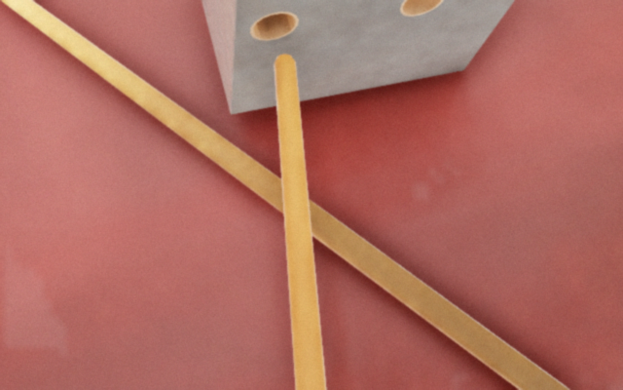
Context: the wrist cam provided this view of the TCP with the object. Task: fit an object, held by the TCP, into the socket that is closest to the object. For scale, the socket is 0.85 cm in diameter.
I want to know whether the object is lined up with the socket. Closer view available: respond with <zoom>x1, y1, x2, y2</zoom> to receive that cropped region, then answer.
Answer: <zoom>110, 0, 360, 250</zoom>
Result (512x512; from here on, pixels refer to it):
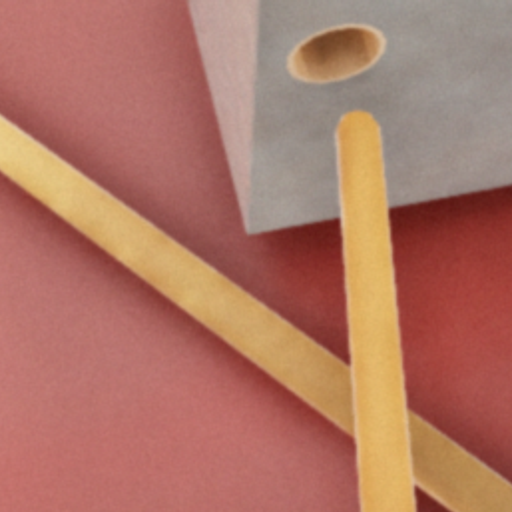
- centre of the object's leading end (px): x=356, y=118
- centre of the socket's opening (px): x=336, y=54
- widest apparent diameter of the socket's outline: 89 px
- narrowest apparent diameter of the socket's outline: 46 px
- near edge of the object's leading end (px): x=353, y=108
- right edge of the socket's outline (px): x=380, y=41
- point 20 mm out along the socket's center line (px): x=390, y=243
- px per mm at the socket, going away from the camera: 5.5
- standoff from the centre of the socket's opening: 5.3 mm
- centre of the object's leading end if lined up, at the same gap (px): x=350, y=102
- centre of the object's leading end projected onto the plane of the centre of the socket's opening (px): x=343, y=71
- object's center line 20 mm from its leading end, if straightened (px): x=411, y=307
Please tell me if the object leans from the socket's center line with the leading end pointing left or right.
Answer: right
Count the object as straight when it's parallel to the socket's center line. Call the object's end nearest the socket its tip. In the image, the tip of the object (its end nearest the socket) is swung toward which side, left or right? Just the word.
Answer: right
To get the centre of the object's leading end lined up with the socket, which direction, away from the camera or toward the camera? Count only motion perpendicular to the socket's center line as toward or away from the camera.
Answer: toward
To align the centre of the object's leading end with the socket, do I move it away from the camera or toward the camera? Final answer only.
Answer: toward
